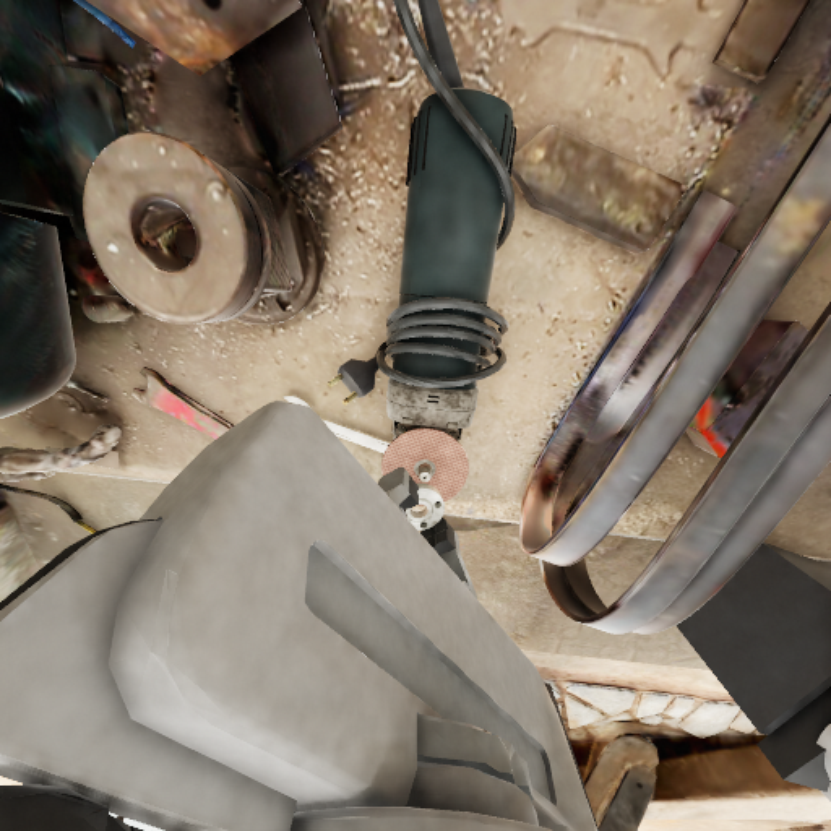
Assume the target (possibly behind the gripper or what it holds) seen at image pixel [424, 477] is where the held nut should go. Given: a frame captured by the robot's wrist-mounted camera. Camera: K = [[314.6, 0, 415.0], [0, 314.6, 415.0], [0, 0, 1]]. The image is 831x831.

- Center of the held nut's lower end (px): [417, 504]
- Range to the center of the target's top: 22.3 cm
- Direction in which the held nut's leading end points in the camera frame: [-0.12, -0.36, 0.92]
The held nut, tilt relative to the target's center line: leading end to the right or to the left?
Left
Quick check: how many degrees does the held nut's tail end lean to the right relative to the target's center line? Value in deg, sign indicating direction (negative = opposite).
8
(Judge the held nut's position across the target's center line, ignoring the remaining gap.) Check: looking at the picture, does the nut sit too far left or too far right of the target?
Too far left
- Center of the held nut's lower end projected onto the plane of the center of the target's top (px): [419, 473]
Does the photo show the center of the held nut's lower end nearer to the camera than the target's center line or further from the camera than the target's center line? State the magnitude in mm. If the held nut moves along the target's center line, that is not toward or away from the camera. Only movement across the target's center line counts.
2.3 mm nearer
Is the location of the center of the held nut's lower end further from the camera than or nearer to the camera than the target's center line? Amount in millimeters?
2.3 mm nearer
